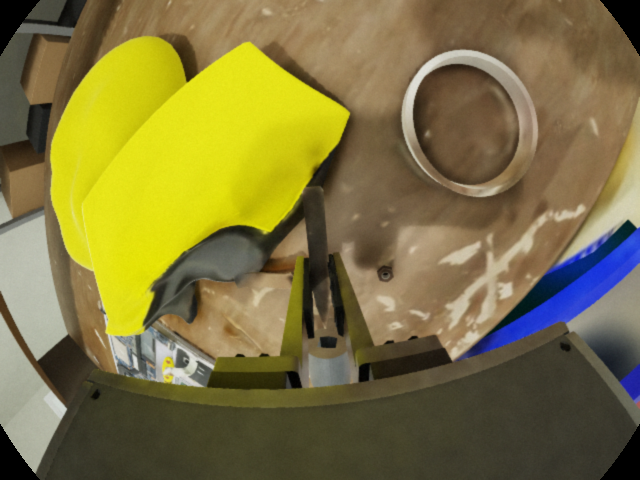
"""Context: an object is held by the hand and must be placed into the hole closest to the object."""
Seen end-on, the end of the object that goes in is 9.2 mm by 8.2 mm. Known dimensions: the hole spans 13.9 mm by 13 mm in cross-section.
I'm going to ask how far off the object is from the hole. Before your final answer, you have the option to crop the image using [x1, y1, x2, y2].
[290, 260, 390, 360]
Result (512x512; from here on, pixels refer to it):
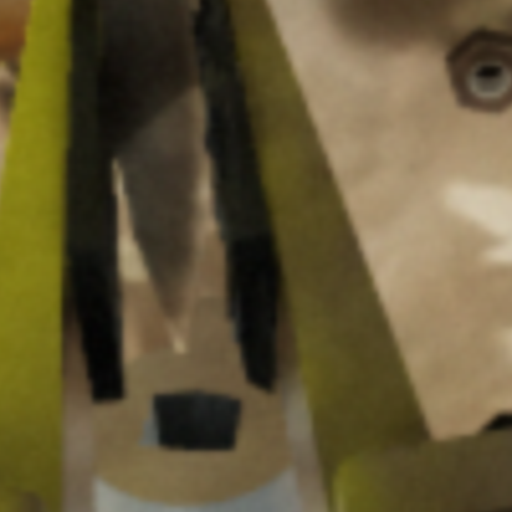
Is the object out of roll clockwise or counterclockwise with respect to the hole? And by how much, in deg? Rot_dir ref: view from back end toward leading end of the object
Unclear from this view: somewhere between 1° counterclockwise and 30° counterclockwise. I'd look again from closer, or from another side.
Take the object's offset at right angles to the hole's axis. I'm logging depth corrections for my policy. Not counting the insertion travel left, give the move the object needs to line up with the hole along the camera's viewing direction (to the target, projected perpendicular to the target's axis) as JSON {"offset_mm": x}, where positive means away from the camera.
{"offset_mm": -1.8}
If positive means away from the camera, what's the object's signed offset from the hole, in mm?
+1.8 mm
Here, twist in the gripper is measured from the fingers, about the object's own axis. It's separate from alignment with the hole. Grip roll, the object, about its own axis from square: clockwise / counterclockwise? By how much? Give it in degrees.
Hard to tell from this view: somewhere between 13° clockwise and 16° counterclockwise. I'd look again from closer, or from another side.
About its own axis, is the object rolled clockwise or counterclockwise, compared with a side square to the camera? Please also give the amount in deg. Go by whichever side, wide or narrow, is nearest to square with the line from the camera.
Hard to tell from this view: probably between 19° clockwise and 10° counterclockwise. I'd look again from closer, or from another side.
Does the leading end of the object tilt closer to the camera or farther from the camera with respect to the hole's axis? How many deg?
Farther, 16°
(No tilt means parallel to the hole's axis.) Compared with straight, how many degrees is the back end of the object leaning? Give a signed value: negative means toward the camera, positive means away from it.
-16°
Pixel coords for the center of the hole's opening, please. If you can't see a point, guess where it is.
(192, 420)
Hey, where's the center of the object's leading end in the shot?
(179, 328)
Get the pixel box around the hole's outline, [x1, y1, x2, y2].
[140, 390, 242, 450]
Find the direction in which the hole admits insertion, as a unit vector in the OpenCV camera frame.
[0.08, 0.93, 0.35]
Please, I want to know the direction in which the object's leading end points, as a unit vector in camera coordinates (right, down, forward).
[0.07, 0.80, 0.60]
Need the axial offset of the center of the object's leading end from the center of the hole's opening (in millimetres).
16.9 mm
